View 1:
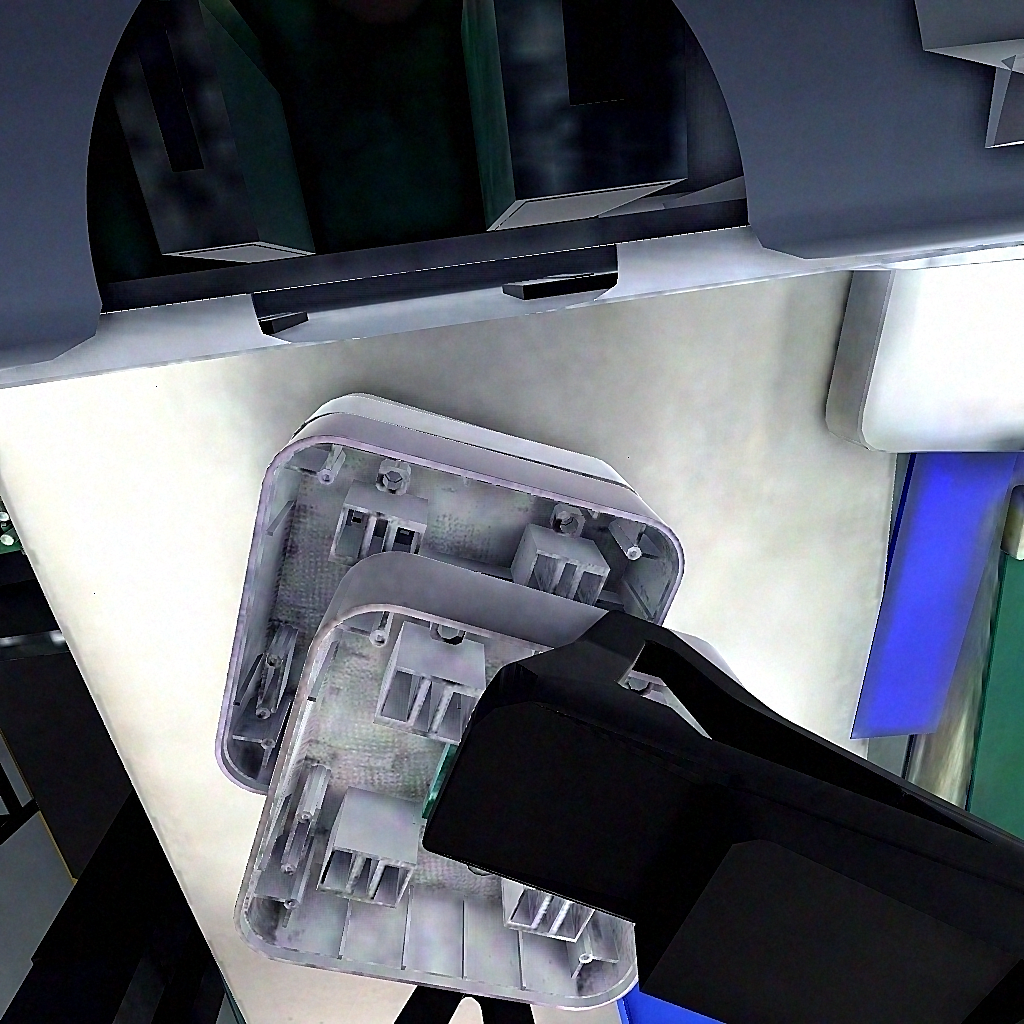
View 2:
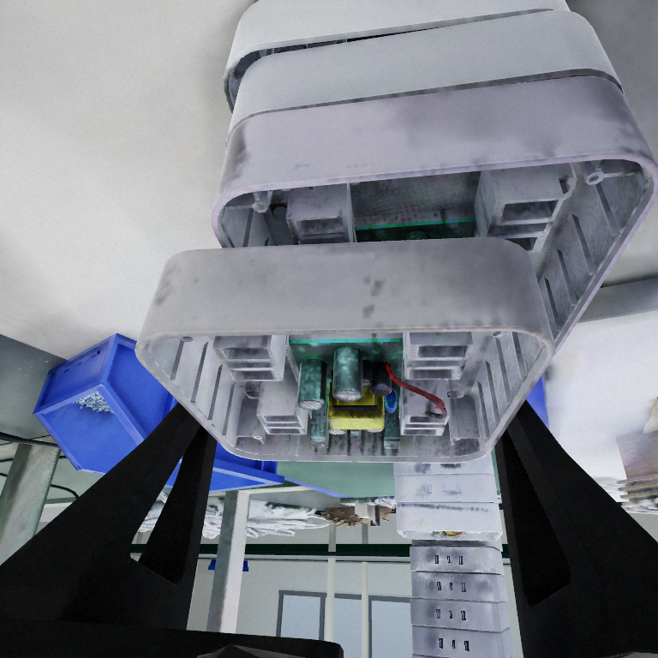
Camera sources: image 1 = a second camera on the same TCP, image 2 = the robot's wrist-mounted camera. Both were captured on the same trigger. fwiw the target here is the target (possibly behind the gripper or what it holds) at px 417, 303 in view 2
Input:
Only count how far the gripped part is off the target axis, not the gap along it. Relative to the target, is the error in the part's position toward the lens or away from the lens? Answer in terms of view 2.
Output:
Away from the lens
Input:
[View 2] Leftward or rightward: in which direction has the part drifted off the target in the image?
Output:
Leftward
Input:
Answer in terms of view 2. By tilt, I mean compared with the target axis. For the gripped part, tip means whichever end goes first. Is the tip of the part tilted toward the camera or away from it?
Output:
away
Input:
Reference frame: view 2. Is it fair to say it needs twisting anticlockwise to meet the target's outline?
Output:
Yes
